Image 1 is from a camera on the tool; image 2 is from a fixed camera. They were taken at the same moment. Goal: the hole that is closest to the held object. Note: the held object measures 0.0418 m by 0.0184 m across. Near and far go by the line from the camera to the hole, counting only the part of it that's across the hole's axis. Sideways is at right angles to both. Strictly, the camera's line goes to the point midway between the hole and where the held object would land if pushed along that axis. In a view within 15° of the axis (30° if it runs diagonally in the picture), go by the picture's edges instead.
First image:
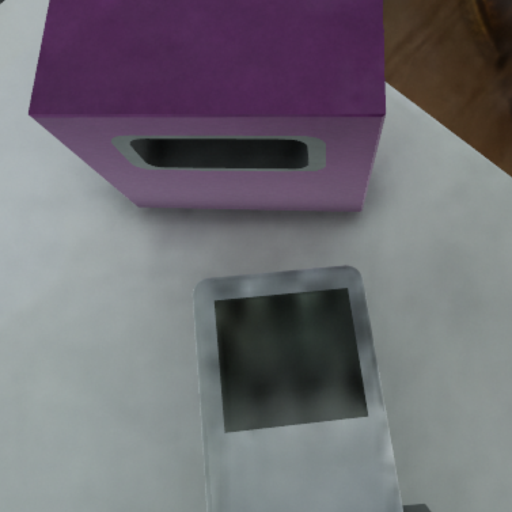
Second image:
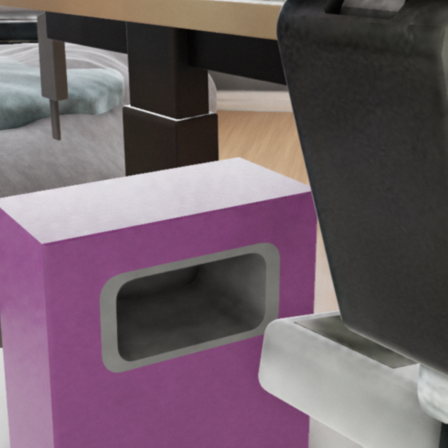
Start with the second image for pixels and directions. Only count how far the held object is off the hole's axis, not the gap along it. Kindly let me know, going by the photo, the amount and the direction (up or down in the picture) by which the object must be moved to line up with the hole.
Down, 10.3 mm
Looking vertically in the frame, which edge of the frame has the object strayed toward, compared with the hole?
The top edge
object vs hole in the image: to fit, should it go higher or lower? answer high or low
low
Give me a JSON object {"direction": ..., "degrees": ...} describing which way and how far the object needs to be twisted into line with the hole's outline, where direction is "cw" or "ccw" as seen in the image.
{"direction": "ccw", "degrees": 10}
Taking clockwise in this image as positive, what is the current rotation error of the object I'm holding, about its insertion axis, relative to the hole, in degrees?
+10°
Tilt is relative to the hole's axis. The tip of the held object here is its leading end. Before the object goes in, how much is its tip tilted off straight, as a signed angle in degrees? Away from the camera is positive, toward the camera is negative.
-6°
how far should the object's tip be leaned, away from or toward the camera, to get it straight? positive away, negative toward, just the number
+6°
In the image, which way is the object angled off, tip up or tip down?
Tip down
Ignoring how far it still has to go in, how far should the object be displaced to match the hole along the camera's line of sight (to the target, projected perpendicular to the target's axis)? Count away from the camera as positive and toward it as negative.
-12.0 mm
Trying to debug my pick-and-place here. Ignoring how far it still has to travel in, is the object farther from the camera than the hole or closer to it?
Farther
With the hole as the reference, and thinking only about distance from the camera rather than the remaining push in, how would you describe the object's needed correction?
Closer to the camera
